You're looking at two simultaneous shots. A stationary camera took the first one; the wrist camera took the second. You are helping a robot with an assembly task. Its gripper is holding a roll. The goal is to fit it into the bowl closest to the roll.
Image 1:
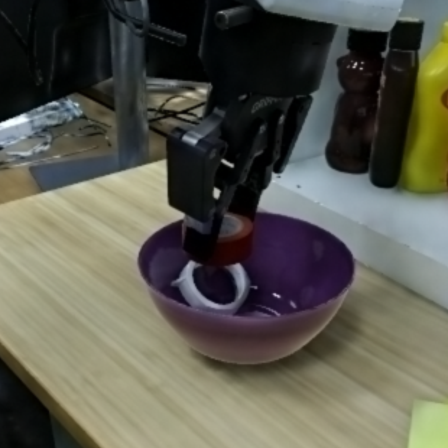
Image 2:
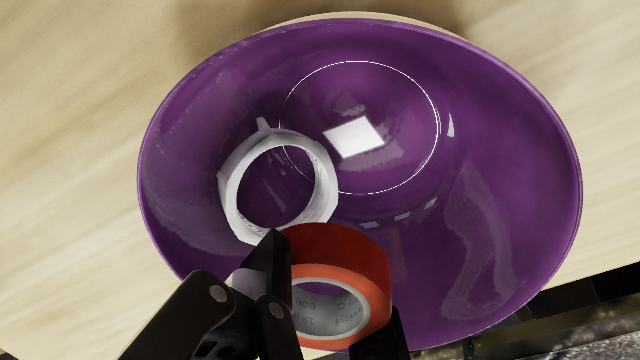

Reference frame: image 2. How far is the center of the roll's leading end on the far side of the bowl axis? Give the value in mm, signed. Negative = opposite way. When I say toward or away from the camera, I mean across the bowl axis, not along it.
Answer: +20.0
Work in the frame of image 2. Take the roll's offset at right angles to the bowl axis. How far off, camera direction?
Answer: 20.0 mm too far from the camera.
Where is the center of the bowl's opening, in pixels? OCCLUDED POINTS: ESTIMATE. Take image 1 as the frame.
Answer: (246, 256)
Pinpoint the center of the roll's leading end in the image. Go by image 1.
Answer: (218, 249)
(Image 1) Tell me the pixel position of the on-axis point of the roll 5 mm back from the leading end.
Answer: (218, 243)
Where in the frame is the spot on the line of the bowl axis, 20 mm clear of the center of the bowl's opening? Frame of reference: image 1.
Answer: (247, 231)
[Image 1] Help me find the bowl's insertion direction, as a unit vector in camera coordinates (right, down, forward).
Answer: [-0.03, 0.87, 0.49]
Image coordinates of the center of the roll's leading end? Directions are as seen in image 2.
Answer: (323, 268)
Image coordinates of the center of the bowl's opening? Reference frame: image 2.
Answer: (350, 230)
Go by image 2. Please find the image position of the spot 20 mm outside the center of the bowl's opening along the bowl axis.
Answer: (346, 272)
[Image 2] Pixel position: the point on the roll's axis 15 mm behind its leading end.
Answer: (320, 300)
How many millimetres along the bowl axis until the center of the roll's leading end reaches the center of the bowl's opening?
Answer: 1.7 mm
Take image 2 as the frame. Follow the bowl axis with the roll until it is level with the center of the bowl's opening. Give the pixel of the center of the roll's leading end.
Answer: (323, 265)
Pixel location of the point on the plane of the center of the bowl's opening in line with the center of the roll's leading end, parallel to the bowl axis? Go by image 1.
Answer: (218, 251)
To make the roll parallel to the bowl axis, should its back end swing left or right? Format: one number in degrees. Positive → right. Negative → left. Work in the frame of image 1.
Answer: +1
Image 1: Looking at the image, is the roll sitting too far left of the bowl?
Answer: Yes
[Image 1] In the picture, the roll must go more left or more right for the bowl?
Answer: More right
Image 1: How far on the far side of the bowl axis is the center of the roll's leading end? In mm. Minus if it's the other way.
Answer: +6.1
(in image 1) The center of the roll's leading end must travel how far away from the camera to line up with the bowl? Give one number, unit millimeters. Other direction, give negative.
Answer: -6.1
